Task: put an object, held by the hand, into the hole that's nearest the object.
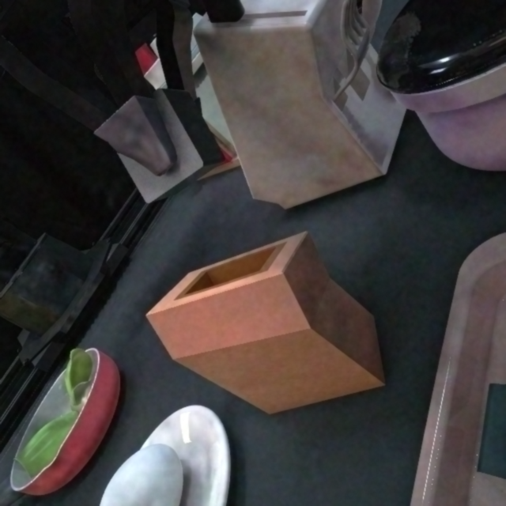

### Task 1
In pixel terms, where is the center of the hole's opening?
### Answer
(230, 271)
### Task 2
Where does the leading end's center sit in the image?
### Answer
(187, 182)
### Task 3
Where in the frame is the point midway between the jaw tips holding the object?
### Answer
(174, 152)
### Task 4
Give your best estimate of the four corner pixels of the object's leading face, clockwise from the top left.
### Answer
(147, 204), (204, 165), (226, 160), (172, 196)
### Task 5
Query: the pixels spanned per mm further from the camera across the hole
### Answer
0.6
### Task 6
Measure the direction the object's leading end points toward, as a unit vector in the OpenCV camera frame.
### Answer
[0.49, 0.87, 0.09]
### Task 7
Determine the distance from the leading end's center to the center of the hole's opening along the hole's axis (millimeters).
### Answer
40 mm
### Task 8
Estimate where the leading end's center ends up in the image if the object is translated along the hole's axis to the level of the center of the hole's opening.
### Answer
(226, 256)
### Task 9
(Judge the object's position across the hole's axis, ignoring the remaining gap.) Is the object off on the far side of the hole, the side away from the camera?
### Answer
Yes
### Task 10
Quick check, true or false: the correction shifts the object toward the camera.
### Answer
True
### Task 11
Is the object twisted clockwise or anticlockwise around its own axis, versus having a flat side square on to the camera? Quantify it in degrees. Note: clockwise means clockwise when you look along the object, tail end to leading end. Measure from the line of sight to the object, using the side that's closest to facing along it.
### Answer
clockwise, 32°
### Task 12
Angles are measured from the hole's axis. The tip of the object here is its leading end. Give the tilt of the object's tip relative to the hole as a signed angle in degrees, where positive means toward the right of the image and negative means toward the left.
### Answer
+2°
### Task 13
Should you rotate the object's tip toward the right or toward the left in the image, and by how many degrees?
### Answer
Toward the left, 2°
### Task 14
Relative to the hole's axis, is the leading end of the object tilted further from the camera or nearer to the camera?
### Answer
nearer
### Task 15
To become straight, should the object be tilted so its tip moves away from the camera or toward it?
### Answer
It should be tilted so its tip moves away from the camera.
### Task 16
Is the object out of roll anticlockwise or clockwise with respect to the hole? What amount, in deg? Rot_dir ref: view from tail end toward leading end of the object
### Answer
anticlockwise, 1°
